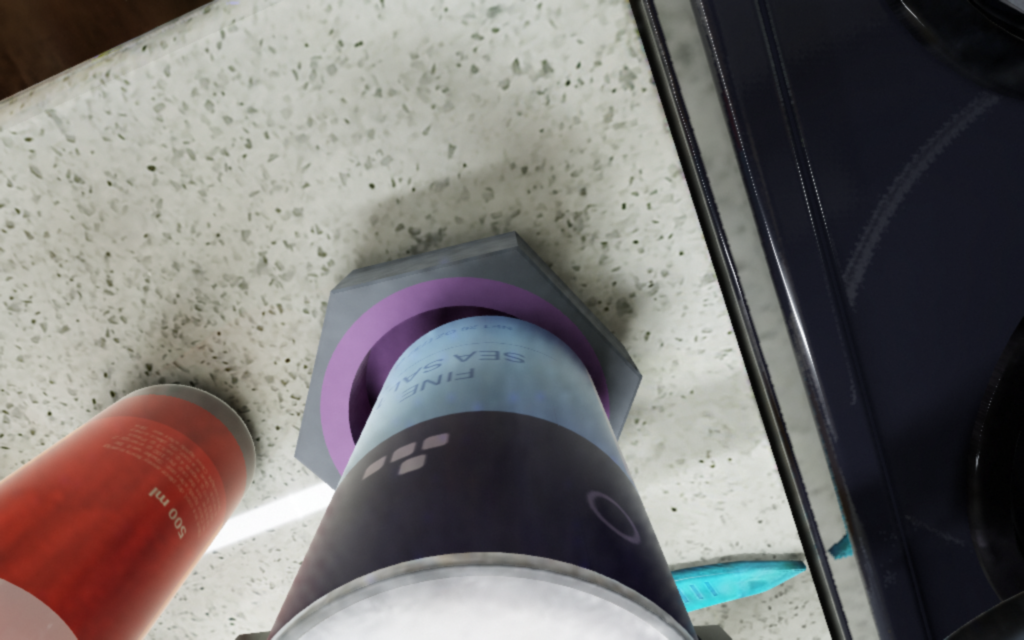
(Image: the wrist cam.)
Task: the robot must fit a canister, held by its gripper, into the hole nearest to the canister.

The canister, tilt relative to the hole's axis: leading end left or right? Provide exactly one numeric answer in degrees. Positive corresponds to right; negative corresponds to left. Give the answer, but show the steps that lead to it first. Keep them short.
Leading end at (489, 422)
50 mm back along its center line: (489, 495)
If it were straight, that would be at (487, 496)
The difference has a component of 1.6 px right
At about 3.33 px/mm, that's 1.6 / 3.33 = 0.5 mm
Its tail end leans asin(0.5 / 50) = 1° that way, so its leading end points left
=> -1
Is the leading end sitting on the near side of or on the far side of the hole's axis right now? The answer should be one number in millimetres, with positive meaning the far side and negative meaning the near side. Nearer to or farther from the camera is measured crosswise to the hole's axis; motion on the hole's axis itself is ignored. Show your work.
Leading end at (489, 422), hole at (466, 417)
Gap along the axis ≈ 1.7 mm
Pushed straight in, it lands at (489, 420)
Its miss has a component of 0.8 px to the far side
Scale that way ≈ 2.39 px/mm
Offset = 0.8 / 2.39 = 0.3 mm
=> 0.3
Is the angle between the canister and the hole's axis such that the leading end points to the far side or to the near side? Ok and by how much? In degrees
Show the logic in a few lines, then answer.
Leading end at (489, 422)
50 mm back along its center line: (489, 495)
If it were straight, that would be at (487, 496)
The difference has a component of 1.1 px to the near side
At about 2.92 px/mm, that's 1.1 / 2.92 = 0.4 mm
Its tail end leans asin(0.4 / 50) = 0° that way
=> 0°
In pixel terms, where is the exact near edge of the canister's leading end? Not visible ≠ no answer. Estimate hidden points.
(497, 315)
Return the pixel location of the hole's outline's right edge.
(581, 424)
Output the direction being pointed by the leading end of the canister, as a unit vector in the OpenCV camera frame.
[-0.03, -0.28, 0.96]
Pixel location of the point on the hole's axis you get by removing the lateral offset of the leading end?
(465, 419)
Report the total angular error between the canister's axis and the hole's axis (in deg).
1
